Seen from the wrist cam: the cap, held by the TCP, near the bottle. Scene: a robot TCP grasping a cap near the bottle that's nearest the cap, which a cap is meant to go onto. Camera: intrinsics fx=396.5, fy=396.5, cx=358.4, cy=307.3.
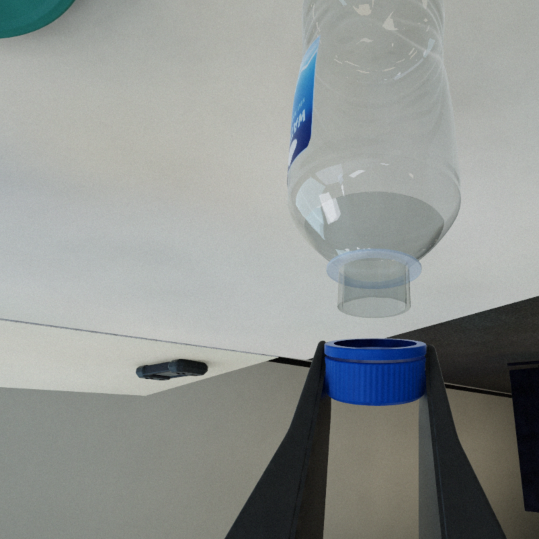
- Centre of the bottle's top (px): [373, 307]
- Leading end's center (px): [375, 343]
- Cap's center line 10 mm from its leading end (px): [375, 376]
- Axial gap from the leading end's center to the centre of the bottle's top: 13.6 mm
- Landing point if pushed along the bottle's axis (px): [374, 299]
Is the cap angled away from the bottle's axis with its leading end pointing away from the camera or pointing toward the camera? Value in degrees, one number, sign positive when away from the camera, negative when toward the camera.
-19
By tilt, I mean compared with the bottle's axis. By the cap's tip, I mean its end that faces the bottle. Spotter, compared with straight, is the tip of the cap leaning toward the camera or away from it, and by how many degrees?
Toward the camera, 19°
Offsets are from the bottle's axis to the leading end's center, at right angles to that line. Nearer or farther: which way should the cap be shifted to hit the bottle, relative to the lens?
Farther
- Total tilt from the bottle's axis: 19 deg
